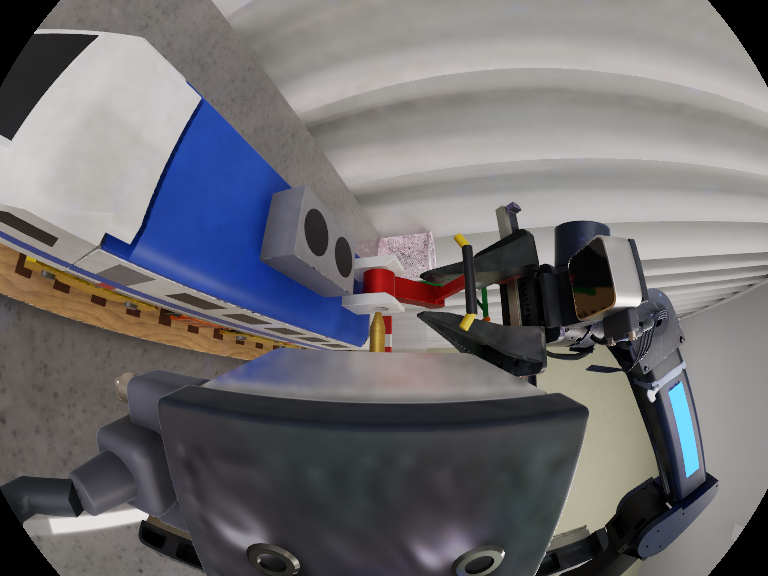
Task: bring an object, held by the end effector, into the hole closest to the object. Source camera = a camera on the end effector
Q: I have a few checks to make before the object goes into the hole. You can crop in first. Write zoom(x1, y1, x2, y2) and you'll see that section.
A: zoom(340, 270, 440, 370)
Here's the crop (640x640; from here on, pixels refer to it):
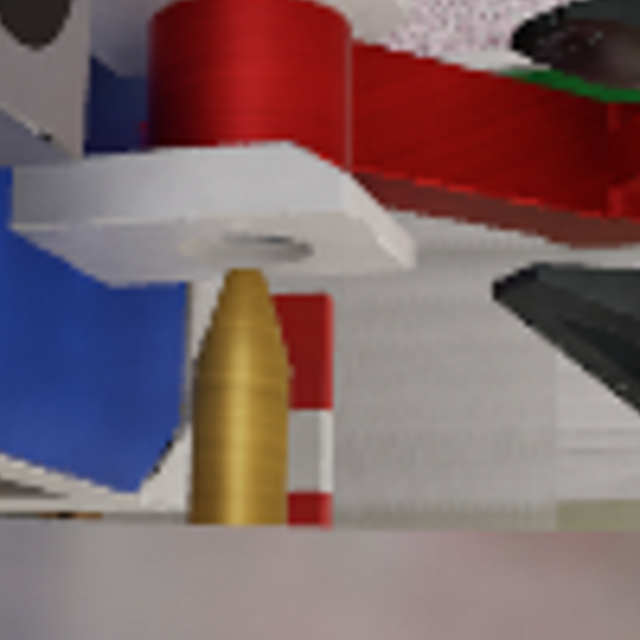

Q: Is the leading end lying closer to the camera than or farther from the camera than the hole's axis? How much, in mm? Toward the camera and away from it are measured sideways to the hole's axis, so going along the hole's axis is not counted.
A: Unclear from this view: probably between 5.0 mm closer and 5.0 mm farther. I'd look again from closer, or from another side.

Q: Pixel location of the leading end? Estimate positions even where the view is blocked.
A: [245, 272]

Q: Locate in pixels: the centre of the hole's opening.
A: [246, 247]

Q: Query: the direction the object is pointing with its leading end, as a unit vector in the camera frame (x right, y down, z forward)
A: [0.03, -0.96, 0.27]

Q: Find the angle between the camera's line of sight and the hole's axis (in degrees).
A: 76.7°

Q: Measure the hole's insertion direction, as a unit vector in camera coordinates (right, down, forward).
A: [0.04, -0.95, 0.30]

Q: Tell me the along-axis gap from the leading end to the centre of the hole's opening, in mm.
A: 3.0 mm

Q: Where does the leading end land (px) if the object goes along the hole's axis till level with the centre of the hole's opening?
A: [246, 237]

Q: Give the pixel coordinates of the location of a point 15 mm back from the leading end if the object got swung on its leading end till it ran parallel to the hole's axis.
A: [237, 452]
